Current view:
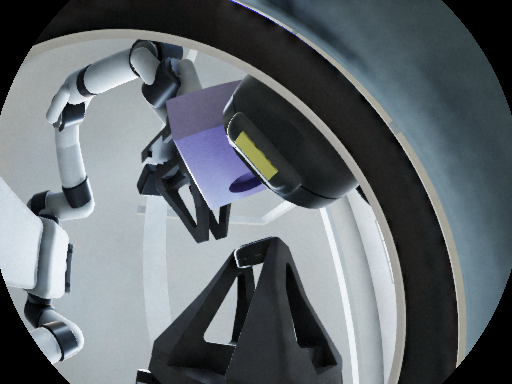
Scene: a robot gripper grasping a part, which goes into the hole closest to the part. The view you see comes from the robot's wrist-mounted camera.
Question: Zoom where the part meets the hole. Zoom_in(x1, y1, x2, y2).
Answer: zoom_in(150, 160, 290, 300)
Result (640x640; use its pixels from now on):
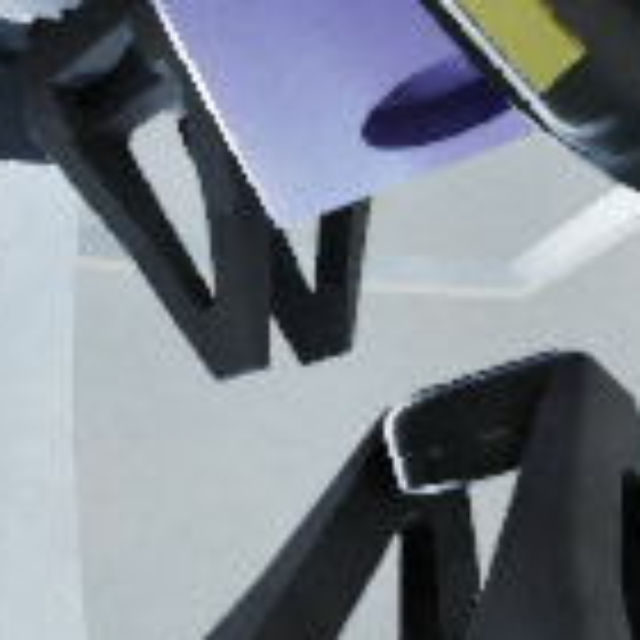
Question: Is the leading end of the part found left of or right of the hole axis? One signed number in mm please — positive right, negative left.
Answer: -12.7
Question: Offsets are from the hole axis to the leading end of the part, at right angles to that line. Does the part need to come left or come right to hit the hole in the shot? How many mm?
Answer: Right, 12.7 mm
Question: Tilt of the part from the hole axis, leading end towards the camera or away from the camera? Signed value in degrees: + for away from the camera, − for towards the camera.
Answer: -1
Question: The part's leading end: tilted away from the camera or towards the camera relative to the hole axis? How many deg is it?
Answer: 1° towards
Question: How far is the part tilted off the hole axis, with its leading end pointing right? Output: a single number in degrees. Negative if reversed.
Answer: 6
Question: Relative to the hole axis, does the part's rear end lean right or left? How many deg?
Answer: 6° left
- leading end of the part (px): (483, 369)
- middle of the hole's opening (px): (464, 96)
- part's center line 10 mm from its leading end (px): (505, 441)
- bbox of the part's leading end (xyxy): [388, 339, 576, 397]
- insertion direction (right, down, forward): [-0.40, -0.87, 0.29]
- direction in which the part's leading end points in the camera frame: [-0.30, -0.92, 0.27]
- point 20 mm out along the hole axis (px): (521, 222)
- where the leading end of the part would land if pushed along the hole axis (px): (381, 130)
